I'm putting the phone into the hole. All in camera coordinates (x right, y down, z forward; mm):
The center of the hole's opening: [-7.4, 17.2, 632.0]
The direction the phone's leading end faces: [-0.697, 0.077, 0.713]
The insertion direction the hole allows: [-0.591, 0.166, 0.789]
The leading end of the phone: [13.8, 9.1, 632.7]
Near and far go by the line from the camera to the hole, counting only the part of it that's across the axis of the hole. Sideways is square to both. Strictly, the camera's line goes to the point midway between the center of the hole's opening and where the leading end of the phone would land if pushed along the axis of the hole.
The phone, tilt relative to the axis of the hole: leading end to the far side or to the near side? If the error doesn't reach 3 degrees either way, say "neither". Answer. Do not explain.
Near side
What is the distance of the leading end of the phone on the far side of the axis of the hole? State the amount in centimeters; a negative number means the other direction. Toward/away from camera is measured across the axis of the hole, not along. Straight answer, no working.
1.82
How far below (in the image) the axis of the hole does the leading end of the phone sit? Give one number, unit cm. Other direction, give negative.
-0.27
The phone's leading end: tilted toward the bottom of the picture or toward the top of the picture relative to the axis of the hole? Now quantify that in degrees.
Up, 6 degrees
